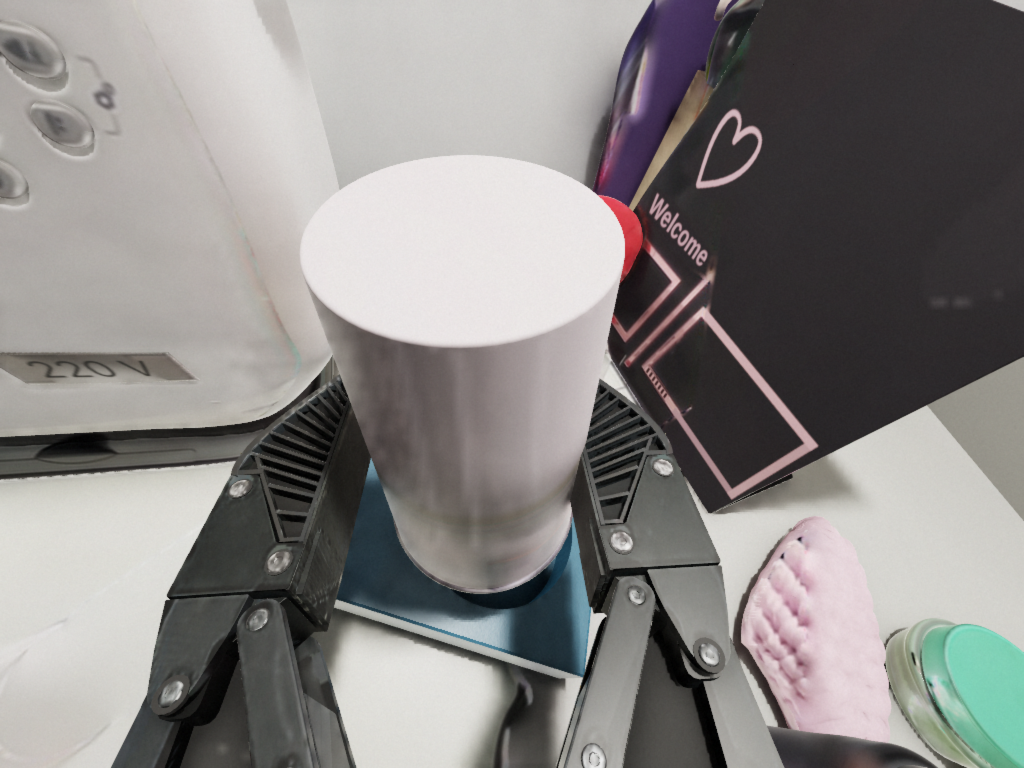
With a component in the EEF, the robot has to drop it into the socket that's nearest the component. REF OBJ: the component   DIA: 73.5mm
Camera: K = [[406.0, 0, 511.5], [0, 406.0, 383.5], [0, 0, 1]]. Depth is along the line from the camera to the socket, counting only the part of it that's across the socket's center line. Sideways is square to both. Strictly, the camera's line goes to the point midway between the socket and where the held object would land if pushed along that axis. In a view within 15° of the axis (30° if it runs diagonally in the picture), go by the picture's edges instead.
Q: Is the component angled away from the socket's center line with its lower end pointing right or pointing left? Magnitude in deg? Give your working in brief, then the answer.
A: Lower end at [483, 494]
50 mm back along its center line: [478, 432]
If it were straight, that would be at [512, 435]
The difference has a component of 30.7 px left
At about 3.21 px/mm, that's 30.7 / 3.21 = 9.6 mm
Its top leans asin(9.6 / 50) = 11° that way, so its lower end points right
=> Right, 11 degrees
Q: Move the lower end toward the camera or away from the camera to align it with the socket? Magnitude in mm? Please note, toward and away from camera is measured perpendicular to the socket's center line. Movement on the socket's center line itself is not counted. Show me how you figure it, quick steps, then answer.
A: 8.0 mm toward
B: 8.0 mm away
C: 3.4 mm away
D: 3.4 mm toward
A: Lower end at [483, 494], socket at [499, 520]
Gap along the axis ≈ 36.3 mm
Pushed straight in, it lands at [470, 521]
Its miss has a component of 16.3 px toward the camera
Scale that way ≈ 2.05 px/mm
Offset = 16.3 / 2.05 = 8.0 mm
=> B
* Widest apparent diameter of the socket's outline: 161 px
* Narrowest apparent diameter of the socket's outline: 148 px
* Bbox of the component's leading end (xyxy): [394, 417, 572, 594]
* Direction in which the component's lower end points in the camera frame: [-0.02, 0.60, 0.80]
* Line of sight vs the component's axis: 22 degrees
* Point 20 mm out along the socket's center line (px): [508, 506]
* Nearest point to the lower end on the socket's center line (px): [517, 493]
